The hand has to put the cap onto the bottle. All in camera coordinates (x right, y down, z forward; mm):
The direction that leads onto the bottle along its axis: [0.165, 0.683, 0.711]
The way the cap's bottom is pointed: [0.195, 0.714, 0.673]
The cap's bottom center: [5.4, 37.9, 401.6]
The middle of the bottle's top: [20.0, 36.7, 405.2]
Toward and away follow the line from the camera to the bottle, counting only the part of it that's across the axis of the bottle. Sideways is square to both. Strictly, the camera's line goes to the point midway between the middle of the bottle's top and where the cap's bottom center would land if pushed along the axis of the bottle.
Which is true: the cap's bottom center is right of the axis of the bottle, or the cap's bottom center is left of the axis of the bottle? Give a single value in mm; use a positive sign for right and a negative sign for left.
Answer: -14.5
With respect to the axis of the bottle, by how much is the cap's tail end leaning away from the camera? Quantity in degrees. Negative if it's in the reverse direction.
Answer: 3
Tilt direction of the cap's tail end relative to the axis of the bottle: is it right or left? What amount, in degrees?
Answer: left, 1°
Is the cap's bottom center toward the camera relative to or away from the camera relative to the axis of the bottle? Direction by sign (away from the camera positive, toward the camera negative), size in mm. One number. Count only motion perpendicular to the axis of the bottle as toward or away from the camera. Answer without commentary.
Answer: -1.1
